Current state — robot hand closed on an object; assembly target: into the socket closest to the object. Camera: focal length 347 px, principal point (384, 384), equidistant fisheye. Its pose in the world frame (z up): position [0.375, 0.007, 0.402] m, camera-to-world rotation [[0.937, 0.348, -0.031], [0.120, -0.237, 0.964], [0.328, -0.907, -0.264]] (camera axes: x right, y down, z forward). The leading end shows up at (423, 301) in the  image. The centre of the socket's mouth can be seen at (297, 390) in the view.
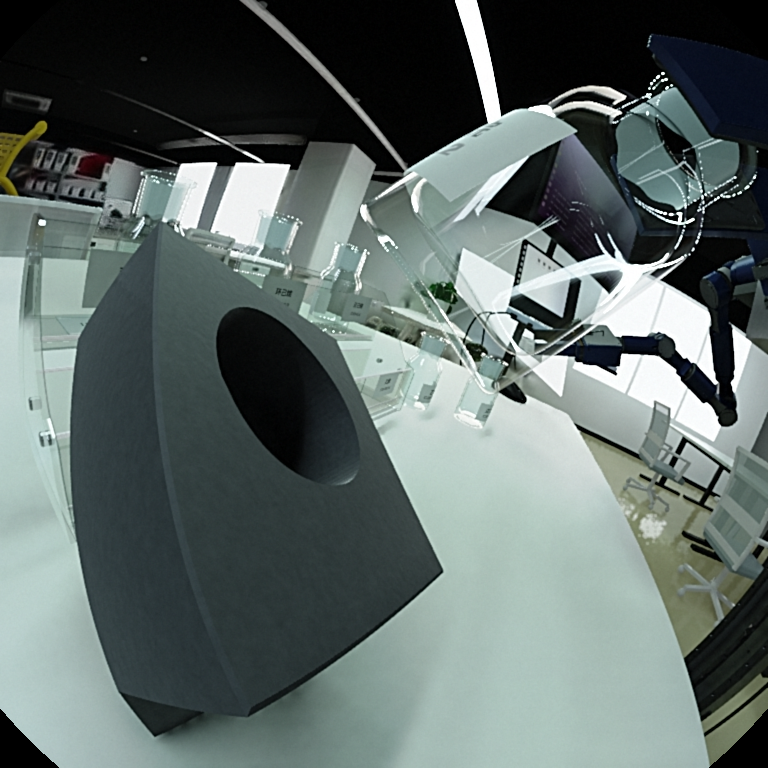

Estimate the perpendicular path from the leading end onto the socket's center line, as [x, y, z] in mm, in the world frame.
[0.3, 5.1, -0.2]

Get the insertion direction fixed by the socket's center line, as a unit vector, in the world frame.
[-0.59, 0.00, -0.81]

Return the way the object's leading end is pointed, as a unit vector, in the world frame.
[-0.59, 0.00, -0.81]

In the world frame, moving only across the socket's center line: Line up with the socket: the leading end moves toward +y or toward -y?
+y

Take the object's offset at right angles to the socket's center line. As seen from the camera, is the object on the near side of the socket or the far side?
near
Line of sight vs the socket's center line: 64°
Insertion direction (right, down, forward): [-0.82, 0.53, 0.23]
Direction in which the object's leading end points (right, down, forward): [-0.82, 0.53, 0.23]
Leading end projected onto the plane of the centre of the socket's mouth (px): (288, 395)
